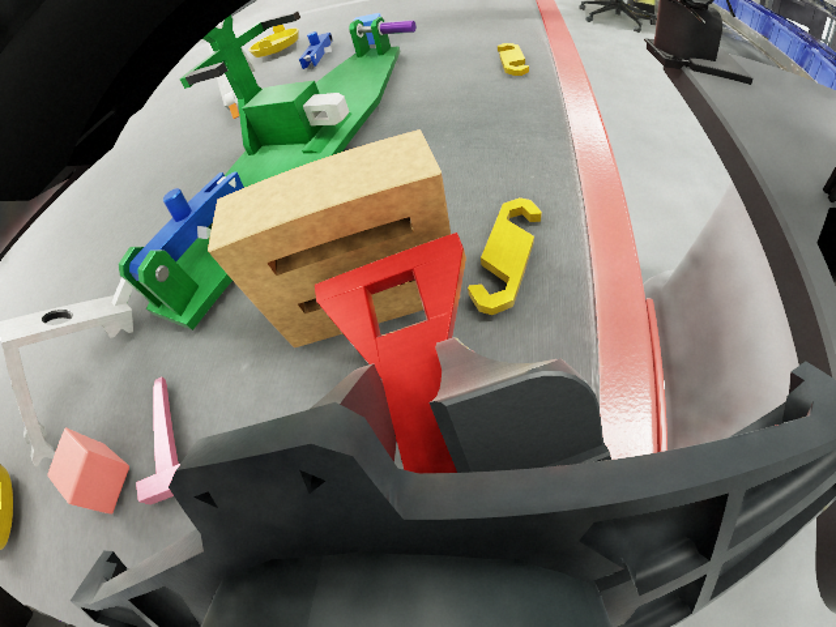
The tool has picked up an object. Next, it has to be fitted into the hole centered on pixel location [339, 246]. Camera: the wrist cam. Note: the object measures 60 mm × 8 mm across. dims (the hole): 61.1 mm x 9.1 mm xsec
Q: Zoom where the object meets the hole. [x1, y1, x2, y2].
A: [150, 110, 540, 500]
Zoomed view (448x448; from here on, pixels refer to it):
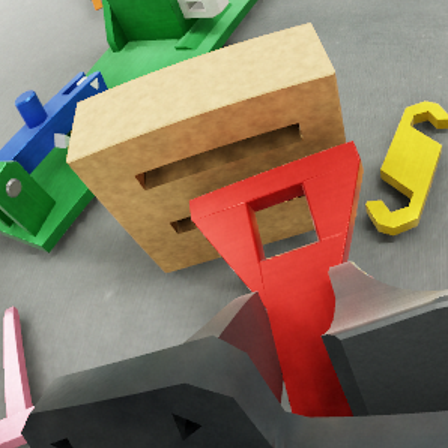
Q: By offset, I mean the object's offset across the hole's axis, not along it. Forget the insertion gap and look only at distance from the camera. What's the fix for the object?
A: Move it toward the camera.
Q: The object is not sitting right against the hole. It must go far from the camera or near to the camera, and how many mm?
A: Near to the camera, by 3 mm.
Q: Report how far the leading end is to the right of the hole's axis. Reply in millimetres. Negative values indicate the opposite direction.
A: 17
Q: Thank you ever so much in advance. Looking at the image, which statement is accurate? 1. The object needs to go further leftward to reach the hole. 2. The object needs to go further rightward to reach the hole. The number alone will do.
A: 1
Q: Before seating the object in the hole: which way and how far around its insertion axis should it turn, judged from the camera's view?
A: clockwise 6°
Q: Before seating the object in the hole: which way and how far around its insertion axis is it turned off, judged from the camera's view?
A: counterclockwise 6°
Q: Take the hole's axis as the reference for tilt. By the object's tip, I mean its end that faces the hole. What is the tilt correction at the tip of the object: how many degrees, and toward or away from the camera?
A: 7° away from the camera
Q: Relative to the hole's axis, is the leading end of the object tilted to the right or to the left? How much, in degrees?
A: Left, 1°
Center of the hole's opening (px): (217, 157)
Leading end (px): (271, 175)
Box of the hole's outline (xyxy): [134, 122, 303, 190]
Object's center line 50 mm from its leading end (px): (308, 313)
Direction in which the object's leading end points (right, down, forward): [-0.25, -0.86, 0.44]
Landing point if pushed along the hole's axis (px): (266, 153)
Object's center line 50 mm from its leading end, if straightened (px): (304, 307)
